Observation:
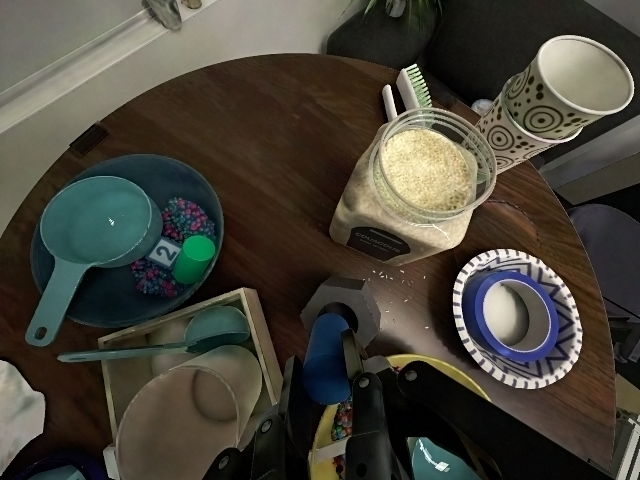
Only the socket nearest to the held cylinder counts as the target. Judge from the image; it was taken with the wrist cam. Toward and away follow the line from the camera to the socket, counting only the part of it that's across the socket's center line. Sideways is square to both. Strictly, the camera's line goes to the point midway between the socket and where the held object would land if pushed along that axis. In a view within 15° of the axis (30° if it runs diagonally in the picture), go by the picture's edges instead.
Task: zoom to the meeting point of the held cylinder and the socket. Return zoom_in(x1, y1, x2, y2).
zoom_in(270, 290, 400, 420)
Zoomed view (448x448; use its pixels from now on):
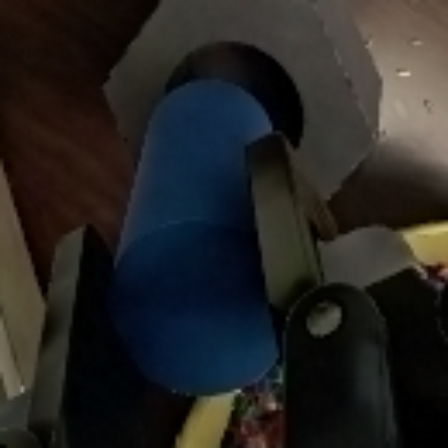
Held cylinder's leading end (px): (210, 140)
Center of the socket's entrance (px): (231, 112)
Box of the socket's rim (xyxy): [163, 41, 303, 183]
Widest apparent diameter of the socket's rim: 149 px
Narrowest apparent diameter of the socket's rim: 133 px
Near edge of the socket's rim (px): (266, 52)
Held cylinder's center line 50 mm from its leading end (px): (200, 272)
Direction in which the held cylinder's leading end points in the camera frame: [0.08, -0.06, 0.99]
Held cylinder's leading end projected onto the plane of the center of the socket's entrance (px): (217, 128)
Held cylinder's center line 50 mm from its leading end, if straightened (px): (142, 256)

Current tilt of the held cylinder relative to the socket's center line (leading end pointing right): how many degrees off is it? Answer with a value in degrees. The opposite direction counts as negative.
-11

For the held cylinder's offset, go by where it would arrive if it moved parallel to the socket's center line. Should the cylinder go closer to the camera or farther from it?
Closer
